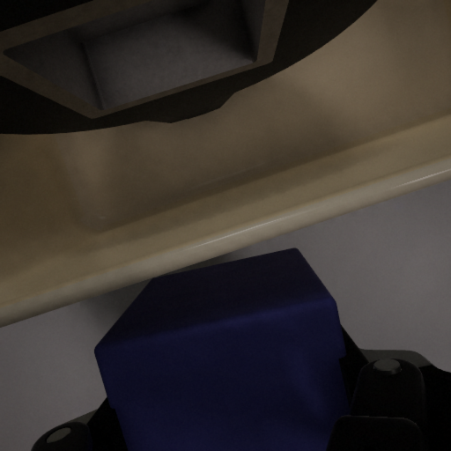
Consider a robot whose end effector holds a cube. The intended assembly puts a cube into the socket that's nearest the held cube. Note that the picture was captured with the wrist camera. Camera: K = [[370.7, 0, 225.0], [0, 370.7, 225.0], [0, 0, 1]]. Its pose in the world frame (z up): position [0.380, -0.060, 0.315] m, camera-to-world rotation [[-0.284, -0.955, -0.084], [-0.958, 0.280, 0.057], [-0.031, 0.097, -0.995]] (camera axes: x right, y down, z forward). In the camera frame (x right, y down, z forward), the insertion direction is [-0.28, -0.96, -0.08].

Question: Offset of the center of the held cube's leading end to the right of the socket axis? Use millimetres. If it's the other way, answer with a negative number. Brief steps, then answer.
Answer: Leading end at [218, 285], socket at [161, 58]
Gap along the axis ≈ 69.7 mm
Pushed straight in, it lands at [151, 65]
Its miss has a component of 11.8 px left
Scale that way ≈ 3.4 px/mm
Offset = 11.8 / 3.4 = 3.5 mm
Final answer: -3.5
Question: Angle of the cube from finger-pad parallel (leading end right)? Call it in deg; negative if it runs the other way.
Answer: 1
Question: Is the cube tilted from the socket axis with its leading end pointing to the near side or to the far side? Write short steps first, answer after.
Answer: If it were straight, the cube would be seen about 103° from end-on
It's seen about 106° from end-on
Its rear end leans 106 - 103 = 3° to the far side, so its leading end points to the near side
Final answer: near side
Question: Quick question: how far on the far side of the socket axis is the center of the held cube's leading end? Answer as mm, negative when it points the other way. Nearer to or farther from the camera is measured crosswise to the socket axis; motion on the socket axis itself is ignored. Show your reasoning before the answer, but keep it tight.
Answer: Leading end at [218, 285], socket at [161, 58]
Gap along the axis ≈ 69.7 mm
Pushed straight in, it lands at [151, 65]
Its miss has a component of 4.4 px to the far side
Scale that way ≈ 1.32 px/mm
Offset = 4.4 / 1.32 = 3.3 mm
Final answer: 3.3
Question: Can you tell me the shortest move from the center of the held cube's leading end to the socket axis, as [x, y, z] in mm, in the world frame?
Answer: [0.0, -3.8, 2.9]
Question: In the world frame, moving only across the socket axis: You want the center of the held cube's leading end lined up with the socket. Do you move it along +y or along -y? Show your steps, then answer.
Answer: Move right ≈ 3.5 mm, along [0.00, -0.99, -0.11]
Move to the far side ≈ -3.3 mm, along [0.00, 0.11, -0.99]
y: 3.5 × -0.99 + -3.3 × 0.11 = -3.8 mm
Final answer: -y
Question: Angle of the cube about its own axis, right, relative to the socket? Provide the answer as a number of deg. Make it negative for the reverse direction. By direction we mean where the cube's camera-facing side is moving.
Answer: -1
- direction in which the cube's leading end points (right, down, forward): [-0.22, -0.97, -0.13]
